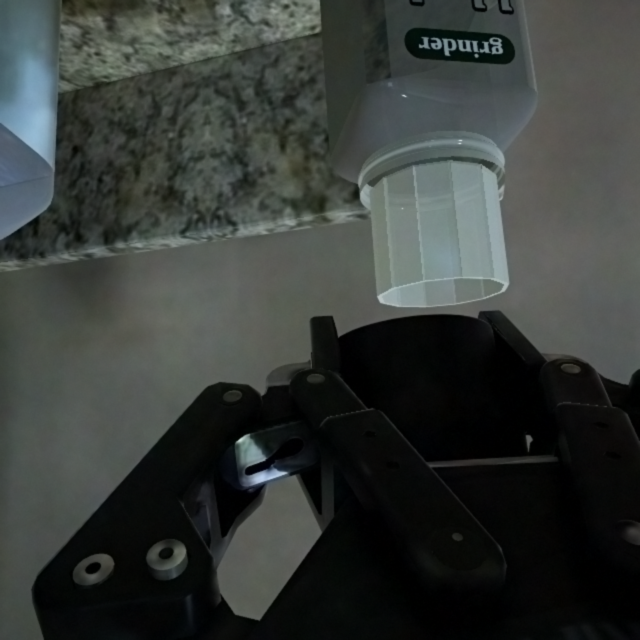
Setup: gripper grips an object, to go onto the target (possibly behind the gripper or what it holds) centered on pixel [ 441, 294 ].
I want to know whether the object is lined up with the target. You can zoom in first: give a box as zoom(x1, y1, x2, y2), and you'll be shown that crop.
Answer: zoom(210, 180, 590, 560)
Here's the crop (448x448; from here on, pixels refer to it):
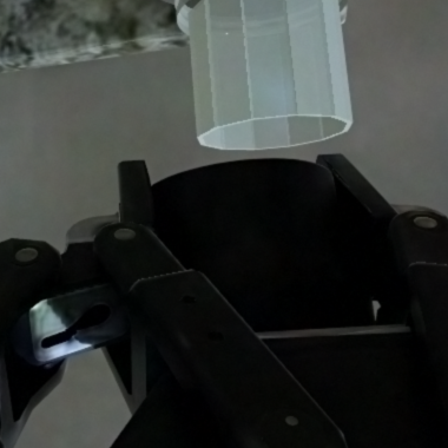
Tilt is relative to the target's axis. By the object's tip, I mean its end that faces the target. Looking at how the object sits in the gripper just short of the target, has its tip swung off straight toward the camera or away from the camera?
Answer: Its tip has swung 8° away from the camera.
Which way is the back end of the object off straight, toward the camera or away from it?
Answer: Toward the camera, by 8°.
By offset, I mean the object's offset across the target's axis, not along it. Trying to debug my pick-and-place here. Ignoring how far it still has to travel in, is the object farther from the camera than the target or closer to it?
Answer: Closer
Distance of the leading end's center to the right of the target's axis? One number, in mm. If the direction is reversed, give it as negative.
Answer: -10.9
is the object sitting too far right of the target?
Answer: no
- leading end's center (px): (234, 188)
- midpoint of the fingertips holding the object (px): (228, 187)
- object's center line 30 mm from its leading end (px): (251, 311)
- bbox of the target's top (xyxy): [197, 114, 352, 150]
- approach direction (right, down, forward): [-0.05, -0.98, 0.18]
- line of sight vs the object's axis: 75°
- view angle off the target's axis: 78°
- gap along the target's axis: 15.9 mm
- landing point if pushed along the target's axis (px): (229, 126)
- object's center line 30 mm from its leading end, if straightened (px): (244, 312)
